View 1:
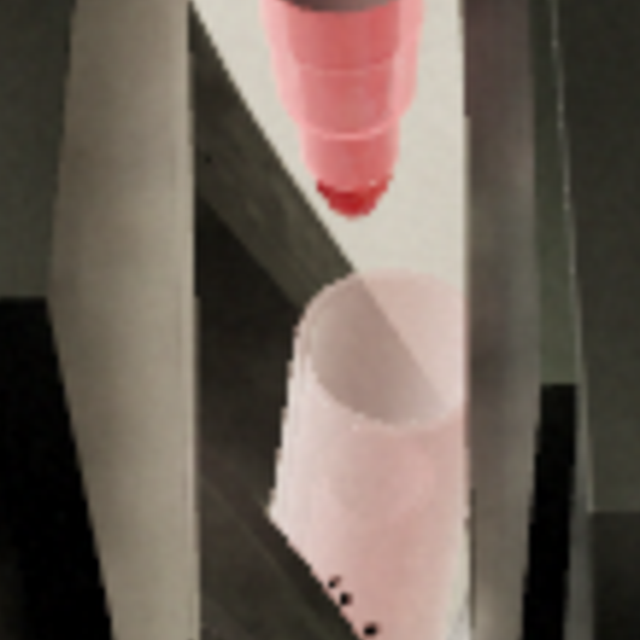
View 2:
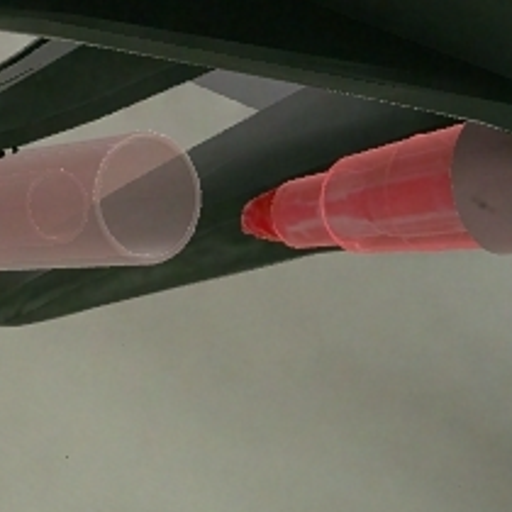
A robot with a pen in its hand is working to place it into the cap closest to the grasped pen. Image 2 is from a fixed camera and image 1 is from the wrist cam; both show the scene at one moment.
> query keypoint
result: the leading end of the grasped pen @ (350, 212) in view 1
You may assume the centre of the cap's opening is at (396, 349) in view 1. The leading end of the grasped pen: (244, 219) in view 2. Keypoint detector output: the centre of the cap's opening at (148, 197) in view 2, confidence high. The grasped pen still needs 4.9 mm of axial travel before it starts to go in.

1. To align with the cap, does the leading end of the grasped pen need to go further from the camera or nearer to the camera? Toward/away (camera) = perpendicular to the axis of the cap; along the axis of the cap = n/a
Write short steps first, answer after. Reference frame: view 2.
View 2: leading end at (244, 219), cap at (148, 197)
View 1: leading end at (350, 212), cap at (396, 349)
Let g be the gap along the axis, d the offset away from view 2's camera, and s the offset downward in view 2
s ≈ 2.7 mm
In view 2 it looks 8.6 mm out along the axis: 0.59 g + 0.8 d - 0.01 s = 8.6
In view 1 it looks -4.2 mm across the axis (right is positive): -0.81 d + 0.59 s = -4.2
Solving: g = 4.9 mm, d = 7.2 mm
Final answer: Nearer
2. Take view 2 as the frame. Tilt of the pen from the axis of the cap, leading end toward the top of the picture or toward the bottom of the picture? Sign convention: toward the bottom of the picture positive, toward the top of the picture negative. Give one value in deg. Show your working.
Leading end at (244, 219)
20 mm back along its center line: (425, 189)
If it were straight, that would be at (412, 208)
The difference has a component of 17.6 px toward the top of the picture
At about 12.58 px/mm, that's 17.6 / 12.58 = 1.4 mm
Its tail end leans asin(1.4 / 20) = 4° that way, so its leading end points toward the bottom of the picture
Final answer: 4
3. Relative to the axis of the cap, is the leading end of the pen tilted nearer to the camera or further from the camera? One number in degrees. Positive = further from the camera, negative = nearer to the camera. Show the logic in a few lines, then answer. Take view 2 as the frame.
Leading end at (244, 219)
20 mm back along its center line: (425, 189)
If it were straight, that would be at (412, 208)
The difference has a component of 15.0 px further from the camera
At about 9.17 px/mm, that's 15.0 / 9.17 = 1.6 mm
Its tail end leans asin(1.6 / 20) = 5° that way, so its leading end points nearer to the camera
Final answer: -5
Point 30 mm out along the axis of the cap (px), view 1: (445, 60)
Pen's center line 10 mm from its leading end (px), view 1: (345, 116)
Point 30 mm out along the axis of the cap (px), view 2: (393, 174)
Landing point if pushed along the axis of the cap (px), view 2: (210, 221)
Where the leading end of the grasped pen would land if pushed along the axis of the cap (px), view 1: (344, 255)
